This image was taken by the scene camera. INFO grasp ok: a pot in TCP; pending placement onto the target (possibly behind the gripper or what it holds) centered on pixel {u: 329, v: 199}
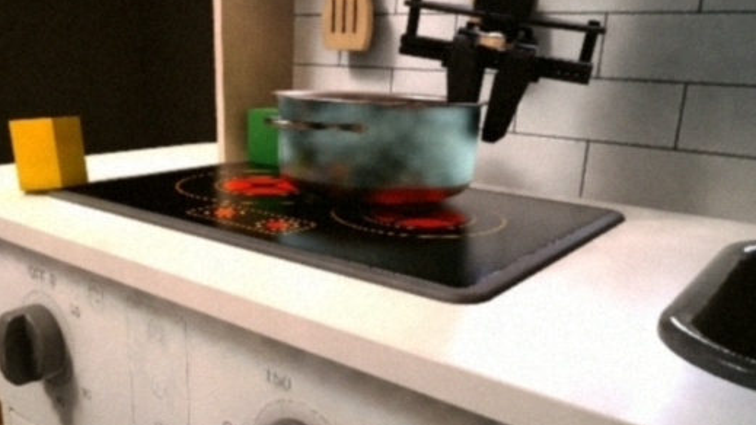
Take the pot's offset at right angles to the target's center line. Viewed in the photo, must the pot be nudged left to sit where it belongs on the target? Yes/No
Yes
